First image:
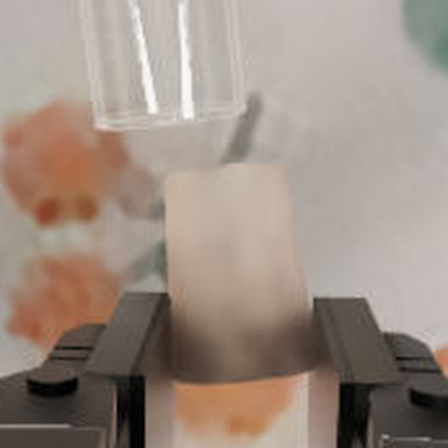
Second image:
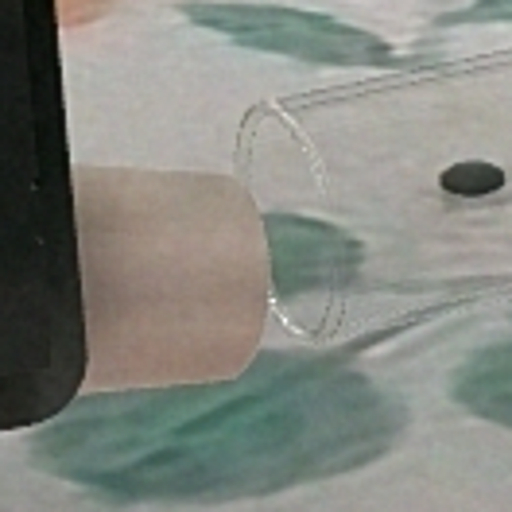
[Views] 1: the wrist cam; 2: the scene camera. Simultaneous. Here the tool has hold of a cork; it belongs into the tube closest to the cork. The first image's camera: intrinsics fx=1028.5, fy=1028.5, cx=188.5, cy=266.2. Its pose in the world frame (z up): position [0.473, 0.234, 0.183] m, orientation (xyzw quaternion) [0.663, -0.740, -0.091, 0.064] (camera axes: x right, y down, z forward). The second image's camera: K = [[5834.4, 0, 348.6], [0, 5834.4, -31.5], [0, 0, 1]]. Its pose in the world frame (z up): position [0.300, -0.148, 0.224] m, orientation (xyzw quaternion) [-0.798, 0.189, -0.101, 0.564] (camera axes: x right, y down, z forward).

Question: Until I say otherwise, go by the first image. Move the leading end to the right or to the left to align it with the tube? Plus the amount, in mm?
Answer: 6 mm left

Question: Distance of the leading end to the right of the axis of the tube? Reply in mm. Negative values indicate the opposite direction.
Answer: +6

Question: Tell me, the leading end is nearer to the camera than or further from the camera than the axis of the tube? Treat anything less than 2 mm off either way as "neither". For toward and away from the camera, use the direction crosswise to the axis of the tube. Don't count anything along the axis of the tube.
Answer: neither

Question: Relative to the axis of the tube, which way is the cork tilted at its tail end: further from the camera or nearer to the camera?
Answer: Nearer

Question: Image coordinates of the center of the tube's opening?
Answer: (171,119)

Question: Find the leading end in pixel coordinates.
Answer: (224,169)

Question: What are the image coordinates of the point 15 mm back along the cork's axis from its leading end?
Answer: (236,283)

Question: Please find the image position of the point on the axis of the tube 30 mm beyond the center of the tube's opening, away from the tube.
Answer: (196,340)

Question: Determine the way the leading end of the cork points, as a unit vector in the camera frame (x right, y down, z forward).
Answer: [-0.10, -1.00, -0.01]

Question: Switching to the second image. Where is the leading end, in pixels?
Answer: (229,276)

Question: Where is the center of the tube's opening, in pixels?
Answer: (282,224)

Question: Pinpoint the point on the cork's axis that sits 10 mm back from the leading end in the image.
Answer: (110,277)

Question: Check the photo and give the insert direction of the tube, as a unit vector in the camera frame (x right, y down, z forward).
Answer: [0.91, -0.19, 0.38]

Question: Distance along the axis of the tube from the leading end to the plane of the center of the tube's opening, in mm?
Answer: 7 mm

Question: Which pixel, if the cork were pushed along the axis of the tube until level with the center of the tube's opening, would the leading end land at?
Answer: (315,256)

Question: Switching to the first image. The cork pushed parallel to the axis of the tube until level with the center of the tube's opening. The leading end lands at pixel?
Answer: (218,114)

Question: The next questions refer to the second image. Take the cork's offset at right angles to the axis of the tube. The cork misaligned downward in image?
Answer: Yes

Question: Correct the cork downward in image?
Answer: No

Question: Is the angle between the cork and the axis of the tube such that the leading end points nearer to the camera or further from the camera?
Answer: Further
